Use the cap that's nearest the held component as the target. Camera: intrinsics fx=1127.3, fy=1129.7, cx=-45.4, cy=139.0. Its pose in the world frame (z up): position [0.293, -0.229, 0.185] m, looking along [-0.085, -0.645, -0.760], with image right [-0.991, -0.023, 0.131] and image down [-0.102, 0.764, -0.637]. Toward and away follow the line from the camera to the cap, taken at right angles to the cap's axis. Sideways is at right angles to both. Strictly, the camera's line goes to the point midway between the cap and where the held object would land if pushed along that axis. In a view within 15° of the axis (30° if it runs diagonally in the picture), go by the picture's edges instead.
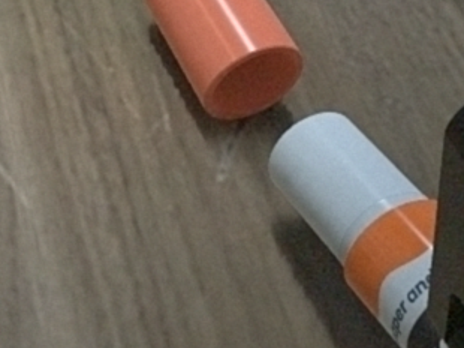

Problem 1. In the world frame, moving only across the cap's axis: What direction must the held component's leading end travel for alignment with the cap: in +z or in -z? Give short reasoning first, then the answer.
Move right ≈ -2.7 mm, along [-0.74, -0.25, 0.62]
Move away from the camera ≈ 2.8 mm, along [-0.59, -0.20, -0.78]
z: -2.7 × 0.62 + 2.8 × -0.78 = -3.9 mm
Answer: -z
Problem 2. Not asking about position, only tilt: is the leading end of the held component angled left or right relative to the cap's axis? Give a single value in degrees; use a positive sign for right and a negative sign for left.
-8
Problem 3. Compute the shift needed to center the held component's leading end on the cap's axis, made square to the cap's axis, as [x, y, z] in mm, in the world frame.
[0.3, 0.1, -3.9]
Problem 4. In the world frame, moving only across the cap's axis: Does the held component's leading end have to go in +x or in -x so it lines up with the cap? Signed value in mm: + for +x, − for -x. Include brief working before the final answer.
Move right ≈ -2.7 mm, along [-0.74, -0.25, 0.62]
Move away from the camera ≈ 2.8 mm, along [-0.59, -0.20, -0.78]
x: -2.7 × -0.74 + 2.8 × -0.59 = 0.3 mm
Answer: 0.3
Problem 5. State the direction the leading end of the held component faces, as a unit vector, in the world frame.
[0.29, -0.92, -0.24]
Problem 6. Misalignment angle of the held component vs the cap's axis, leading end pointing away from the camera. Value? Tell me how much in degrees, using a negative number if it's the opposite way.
12
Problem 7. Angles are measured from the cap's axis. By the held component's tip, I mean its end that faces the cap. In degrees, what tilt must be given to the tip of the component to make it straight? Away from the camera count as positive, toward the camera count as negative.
-12°
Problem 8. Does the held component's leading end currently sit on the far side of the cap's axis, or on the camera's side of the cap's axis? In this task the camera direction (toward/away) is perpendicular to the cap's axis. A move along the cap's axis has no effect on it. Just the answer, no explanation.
Camera's side
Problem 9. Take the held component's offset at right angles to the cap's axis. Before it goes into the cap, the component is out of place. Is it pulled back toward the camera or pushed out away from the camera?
Pulled back
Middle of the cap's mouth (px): [254, 84]
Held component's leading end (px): [310, 151]
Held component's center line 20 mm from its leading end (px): [363, 208]
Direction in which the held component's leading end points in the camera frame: [-0.30, -0.58, 0.76]
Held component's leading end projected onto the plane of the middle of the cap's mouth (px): [261, 72]
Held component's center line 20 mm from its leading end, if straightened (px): [356, 224]
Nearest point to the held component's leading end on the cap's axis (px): [302, 162]
